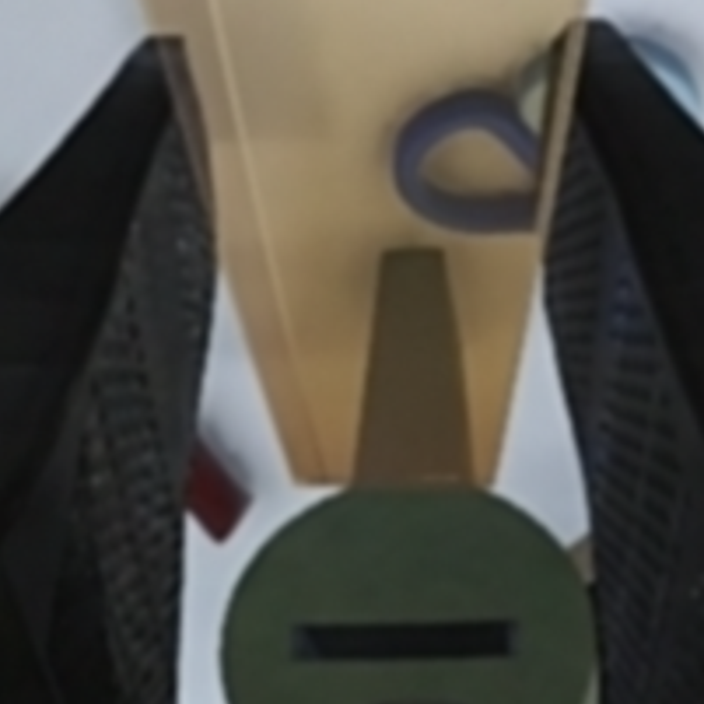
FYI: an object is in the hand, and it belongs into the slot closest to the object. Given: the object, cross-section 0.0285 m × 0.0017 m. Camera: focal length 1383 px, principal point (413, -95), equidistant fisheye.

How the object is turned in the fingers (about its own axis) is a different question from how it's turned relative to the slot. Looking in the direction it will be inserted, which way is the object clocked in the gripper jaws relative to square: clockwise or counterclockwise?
Clockwise

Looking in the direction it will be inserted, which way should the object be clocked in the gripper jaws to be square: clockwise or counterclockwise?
Counterclockwise

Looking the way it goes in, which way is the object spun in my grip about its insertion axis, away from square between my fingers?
Clockwise

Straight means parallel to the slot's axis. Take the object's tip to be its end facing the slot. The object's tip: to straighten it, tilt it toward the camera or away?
Toward, by 12°.

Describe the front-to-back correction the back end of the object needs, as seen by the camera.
Leaning away from the camera

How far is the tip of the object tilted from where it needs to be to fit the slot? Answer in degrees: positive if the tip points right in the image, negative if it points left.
-3°

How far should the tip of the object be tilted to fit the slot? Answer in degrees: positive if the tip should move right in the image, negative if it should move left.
+3°

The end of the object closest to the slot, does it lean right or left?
It leans left.

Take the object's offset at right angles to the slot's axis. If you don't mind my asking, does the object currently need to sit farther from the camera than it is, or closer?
closer

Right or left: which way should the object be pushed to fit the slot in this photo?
It should be pushed to the left.

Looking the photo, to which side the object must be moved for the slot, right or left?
Left
